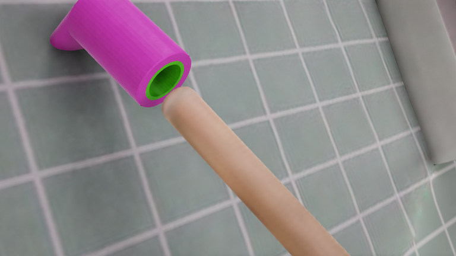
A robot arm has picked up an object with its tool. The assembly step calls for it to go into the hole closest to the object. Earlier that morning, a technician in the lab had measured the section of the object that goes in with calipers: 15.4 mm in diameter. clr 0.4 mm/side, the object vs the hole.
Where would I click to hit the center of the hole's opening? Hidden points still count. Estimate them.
(165, 80)
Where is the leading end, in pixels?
(172, 96)
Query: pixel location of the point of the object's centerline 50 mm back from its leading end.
(260, 190)
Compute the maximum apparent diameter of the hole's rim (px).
41 px
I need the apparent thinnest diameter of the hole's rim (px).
19 px
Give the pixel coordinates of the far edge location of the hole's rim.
(171, 87)
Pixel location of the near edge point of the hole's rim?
(158, 73)
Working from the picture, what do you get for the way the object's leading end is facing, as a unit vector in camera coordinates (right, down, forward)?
[-0.67, -0.71, 0.23]
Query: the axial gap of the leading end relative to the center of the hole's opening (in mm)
7.1 mm
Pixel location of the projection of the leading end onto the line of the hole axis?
(177, 92)
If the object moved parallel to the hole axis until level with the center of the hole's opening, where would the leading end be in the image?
(160, 84)
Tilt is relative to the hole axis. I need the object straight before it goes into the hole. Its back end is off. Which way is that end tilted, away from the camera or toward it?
Away from the camera.
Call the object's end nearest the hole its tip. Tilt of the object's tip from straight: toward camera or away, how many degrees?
Toward, 6°
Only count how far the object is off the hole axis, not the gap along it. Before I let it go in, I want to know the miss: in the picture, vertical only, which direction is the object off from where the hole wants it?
Down
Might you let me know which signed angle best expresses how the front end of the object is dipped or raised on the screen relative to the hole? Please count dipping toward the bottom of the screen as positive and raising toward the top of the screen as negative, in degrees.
-3°
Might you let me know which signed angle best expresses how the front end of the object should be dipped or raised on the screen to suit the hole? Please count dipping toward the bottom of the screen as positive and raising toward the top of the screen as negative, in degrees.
+3°
